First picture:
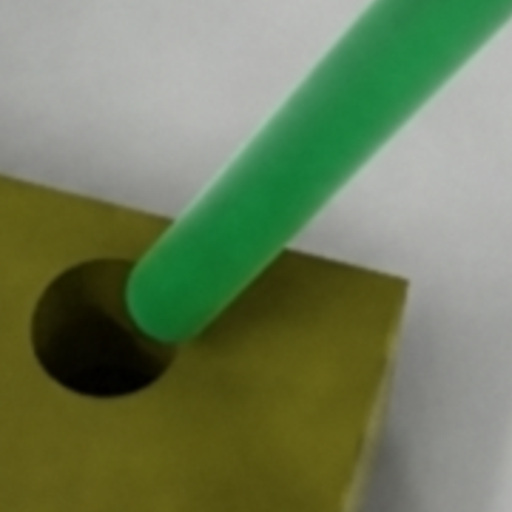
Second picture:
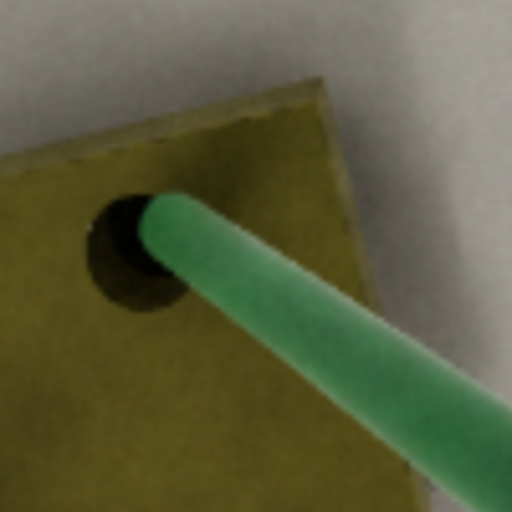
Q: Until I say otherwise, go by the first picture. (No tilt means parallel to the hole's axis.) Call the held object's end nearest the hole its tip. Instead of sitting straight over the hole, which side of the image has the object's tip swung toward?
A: Left

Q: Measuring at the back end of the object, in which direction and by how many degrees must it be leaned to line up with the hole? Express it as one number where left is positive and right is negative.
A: +17°

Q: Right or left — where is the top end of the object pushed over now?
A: It is pushed over to the right.

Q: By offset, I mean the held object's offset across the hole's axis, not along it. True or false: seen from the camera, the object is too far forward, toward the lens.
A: False

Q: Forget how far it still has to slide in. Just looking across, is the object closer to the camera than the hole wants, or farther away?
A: farther away

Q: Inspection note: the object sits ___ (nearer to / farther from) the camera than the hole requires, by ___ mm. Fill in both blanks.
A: Farther from, 1 mm

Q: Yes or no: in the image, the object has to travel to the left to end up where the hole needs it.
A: Yes

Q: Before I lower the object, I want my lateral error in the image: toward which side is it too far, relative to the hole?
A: The right.

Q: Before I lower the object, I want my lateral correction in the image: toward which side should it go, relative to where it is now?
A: The left.

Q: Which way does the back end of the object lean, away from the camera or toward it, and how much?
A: Toward the camera, 11 degrees.
